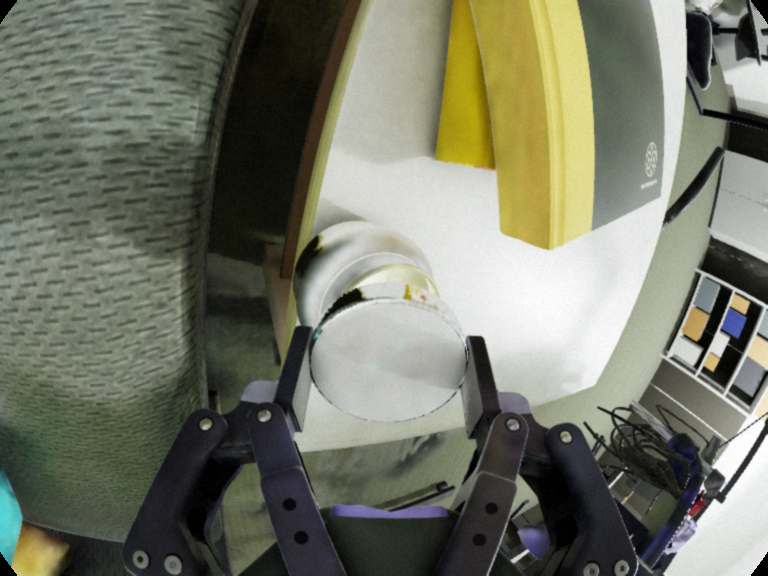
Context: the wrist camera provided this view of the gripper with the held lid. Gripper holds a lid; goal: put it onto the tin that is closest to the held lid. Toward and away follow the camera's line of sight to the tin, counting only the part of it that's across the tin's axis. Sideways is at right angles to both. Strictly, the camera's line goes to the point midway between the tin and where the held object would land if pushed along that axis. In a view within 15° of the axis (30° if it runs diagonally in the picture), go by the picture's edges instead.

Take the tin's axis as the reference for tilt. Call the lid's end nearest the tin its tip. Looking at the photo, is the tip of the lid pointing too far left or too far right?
It's pointing too far right.

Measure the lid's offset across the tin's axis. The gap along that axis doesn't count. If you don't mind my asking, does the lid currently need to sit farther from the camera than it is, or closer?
farther

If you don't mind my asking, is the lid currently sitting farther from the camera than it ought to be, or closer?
closer

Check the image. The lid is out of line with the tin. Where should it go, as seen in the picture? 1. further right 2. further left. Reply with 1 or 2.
1

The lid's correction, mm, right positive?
7.9 mm

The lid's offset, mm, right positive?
-7.9 mm
